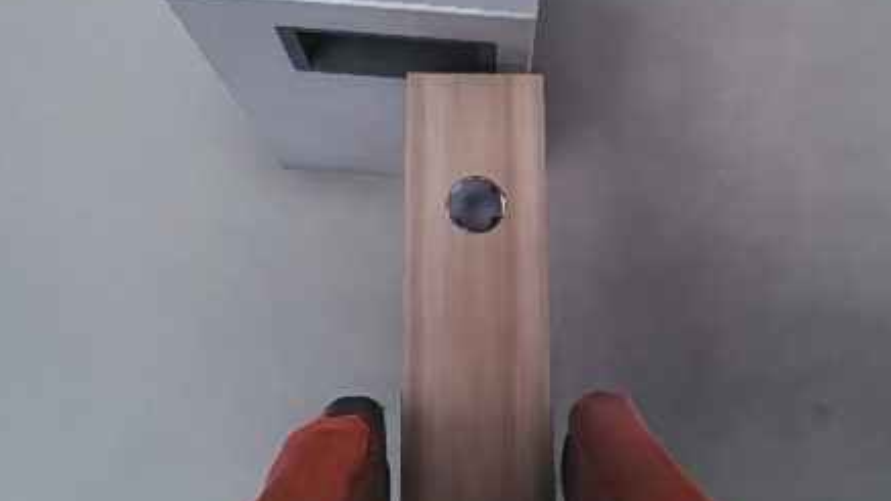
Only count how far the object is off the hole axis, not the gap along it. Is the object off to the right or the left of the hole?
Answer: It's off to the right.

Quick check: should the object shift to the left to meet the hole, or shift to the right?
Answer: It should shift to the left.

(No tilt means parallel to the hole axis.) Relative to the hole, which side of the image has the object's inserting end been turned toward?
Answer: Left

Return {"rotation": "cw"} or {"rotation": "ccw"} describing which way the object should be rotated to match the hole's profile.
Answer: {"rotation": "ccw"}

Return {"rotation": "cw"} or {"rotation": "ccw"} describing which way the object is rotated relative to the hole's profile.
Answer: {"rotation": "cw"}

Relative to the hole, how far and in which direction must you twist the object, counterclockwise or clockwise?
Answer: Twist it 2.9° counterclockwise.

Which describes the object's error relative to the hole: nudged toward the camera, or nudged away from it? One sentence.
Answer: It's nudged toward the camera.

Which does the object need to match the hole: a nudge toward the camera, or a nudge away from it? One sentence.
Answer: It needs a nudge away from the camera.

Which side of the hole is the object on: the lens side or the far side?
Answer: the lens side
